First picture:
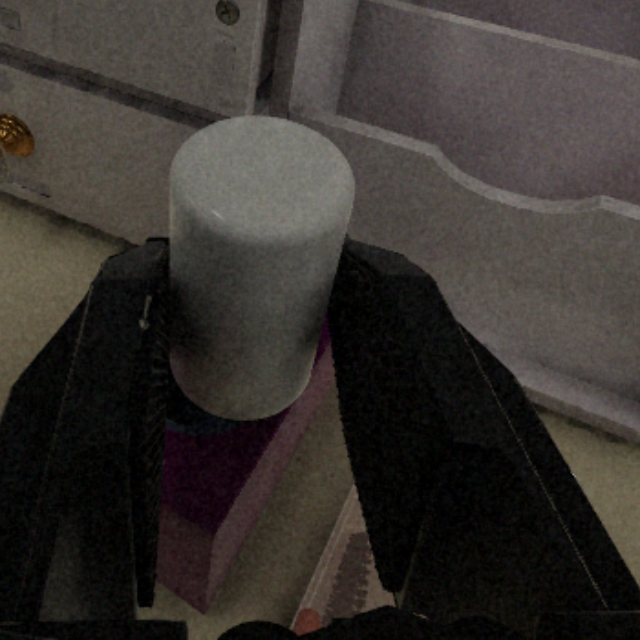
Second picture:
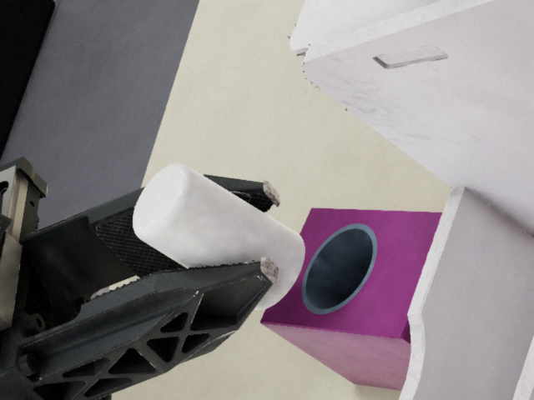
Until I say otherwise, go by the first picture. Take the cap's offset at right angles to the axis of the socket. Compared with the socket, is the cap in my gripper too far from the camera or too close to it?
It's too close to the camera.
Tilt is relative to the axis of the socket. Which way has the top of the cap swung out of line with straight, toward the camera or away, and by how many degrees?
Toward the camera, 3°
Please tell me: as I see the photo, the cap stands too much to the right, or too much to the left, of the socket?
Too much to the right
